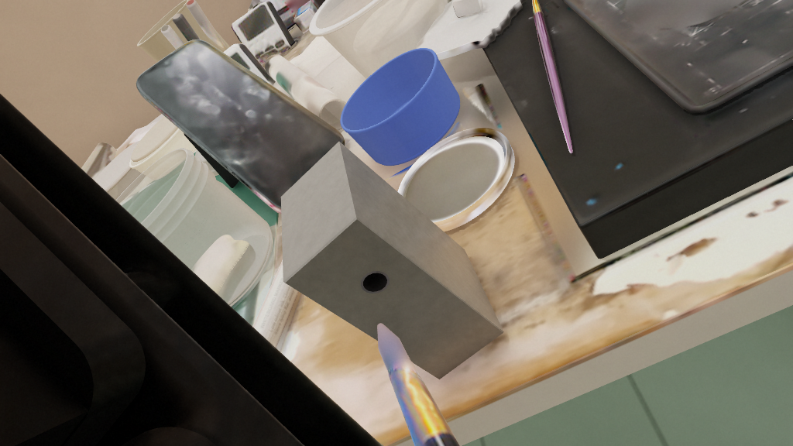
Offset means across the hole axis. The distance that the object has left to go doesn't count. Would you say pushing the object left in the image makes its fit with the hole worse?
Yes

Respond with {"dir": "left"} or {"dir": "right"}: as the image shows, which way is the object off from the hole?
{"dir": "left"}

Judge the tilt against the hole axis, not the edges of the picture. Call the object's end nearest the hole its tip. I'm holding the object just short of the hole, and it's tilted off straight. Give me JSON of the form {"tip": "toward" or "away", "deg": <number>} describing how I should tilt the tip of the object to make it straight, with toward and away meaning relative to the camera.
{"tip": "toward", "deg": 11}

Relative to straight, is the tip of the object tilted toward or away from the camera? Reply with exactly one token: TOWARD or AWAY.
AWAY

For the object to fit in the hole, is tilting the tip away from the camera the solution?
No

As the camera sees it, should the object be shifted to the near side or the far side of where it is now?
the far side

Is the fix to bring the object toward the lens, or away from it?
Away from the lens, 7.5 mm.

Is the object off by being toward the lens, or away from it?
Toward the lens, 7.5 mm.

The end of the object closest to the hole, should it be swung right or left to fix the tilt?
It should be swung right.

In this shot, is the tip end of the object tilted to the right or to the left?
It's tilted to the left.

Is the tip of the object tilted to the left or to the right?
The tip is tilted to the left.
